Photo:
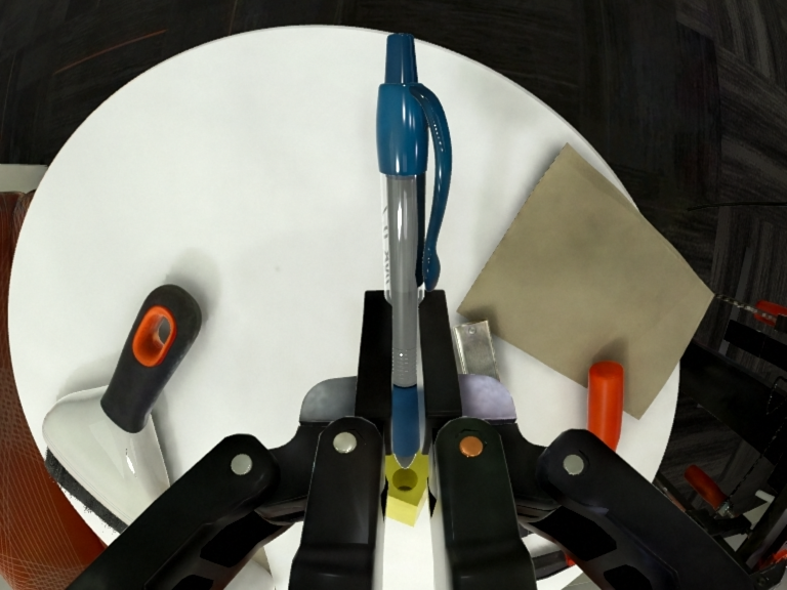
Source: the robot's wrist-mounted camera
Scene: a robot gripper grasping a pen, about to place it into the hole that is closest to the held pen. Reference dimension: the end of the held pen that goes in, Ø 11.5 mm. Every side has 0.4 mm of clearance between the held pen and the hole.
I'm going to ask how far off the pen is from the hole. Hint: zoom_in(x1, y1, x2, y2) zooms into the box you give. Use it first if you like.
zoom_in(340, 400, 460, 520)
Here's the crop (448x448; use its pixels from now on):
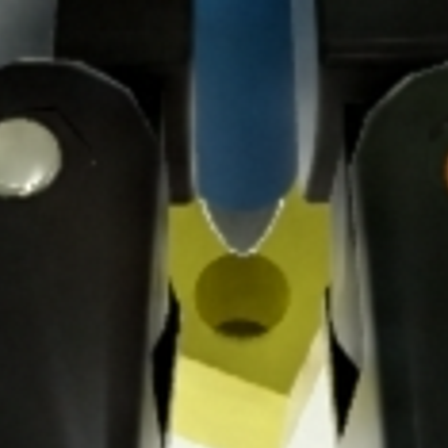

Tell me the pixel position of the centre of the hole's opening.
(242, 294)

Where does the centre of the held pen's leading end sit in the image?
(242, 239)

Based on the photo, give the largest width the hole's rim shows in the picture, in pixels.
97 px

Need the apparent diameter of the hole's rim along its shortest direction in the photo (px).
86 px

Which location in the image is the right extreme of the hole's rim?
(290, 295)

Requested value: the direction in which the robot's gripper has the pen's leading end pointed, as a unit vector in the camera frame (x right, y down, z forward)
[0.02, 0.83, 0.56]

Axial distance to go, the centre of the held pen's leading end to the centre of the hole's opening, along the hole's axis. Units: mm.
26 mm

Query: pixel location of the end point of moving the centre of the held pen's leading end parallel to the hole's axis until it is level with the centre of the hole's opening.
(239, 315)

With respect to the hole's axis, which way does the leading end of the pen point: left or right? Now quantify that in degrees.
right, 1 degree

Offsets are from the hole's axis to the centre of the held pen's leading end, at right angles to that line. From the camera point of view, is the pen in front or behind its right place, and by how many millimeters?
In front, 3 mm

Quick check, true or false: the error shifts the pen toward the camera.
True

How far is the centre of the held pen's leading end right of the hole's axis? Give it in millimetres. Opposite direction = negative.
0

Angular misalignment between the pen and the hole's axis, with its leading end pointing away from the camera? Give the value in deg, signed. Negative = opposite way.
-7
